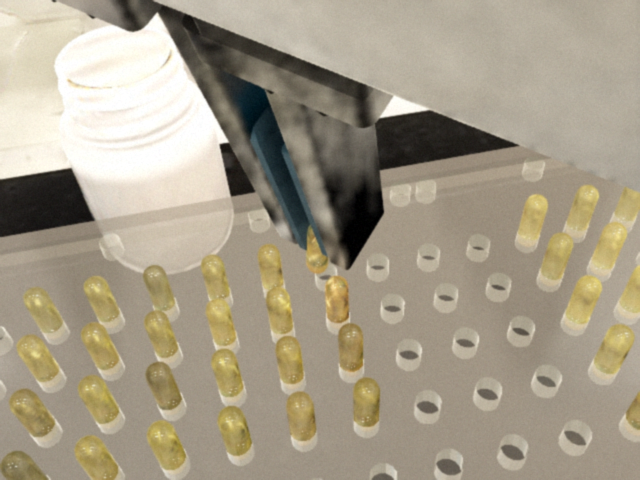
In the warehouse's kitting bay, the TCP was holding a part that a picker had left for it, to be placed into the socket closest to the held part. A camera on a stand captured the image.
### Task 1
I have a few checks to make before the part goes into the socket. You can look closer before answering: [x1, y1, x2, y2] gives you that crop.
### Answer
[260, 220, 360, 320]
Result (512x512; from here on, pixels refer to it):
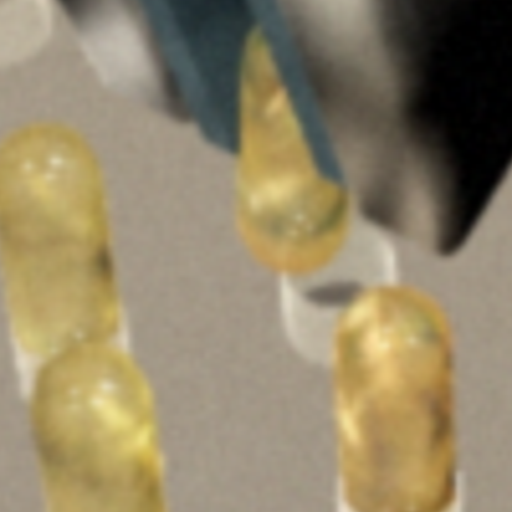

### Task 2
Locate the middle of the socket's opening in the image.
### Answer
[337, 263]

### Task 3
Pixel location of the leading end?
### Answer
[293, 252]

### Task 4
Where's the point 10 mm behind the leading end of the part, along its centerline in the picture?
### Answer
[295, 135]

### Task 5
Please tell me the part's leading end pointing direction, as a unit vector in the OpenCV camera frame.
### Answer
[-0.01, 0.64, 0.77]

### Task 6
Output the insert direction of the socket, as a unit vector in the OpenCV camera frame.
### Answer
[0.05, 0.68, 0.73]

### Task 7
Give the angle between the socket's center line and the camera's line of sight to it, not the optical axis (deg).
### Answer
40.1°

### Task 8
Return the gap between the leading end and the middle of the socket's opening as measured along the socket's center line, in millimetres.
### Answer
5 mm

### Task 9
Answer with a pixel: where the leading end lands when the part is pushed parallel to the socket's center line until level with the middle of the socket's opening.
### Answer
[298, 315]

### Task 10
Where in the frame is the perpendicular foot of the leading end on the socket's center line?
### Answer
[333, 199]

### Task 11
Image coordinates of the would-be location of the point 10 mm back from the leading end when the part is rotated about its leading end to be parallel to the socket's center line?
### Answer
[283, 128]

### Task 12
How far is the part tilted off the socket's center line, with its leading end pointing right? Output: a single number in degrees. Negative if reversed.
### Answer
-3.4

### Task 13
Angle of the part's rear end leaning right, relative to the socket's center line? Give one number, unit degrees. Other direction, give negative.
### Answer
3.4

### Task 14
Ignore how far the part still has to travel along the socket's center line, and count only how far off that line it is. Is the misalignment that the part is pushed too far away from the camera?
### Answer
No

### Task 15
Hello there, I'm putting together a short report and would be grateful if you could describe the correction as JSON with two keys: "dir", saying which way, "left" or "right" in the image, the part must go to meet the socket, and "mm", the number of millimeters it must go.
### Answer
{"dir": "right", "mm": 2}

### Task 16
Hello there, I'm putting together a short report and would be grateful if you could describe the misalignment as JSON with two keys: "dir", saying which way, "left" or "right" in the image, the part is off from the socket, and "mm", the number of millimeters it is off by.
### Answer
{"dir": "left", "mm": 2}

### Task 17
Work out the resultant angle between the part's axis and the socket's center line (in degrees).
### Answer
4.6°
